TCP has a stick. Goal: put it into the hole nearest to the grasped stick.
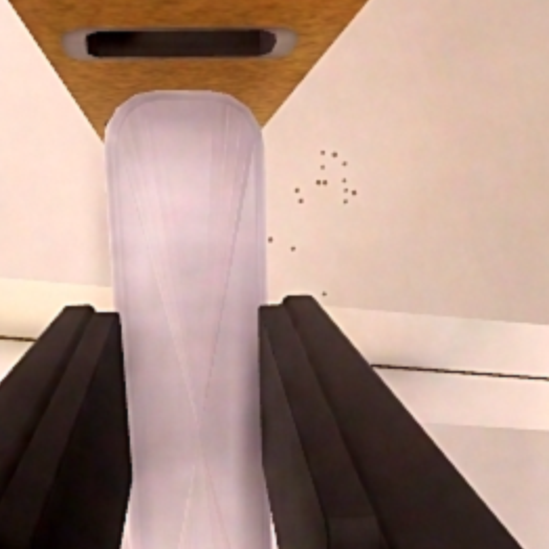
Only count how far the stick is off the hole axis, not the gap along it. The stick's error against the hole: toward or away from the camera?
Away
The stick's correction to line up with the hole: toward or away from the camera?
Toward
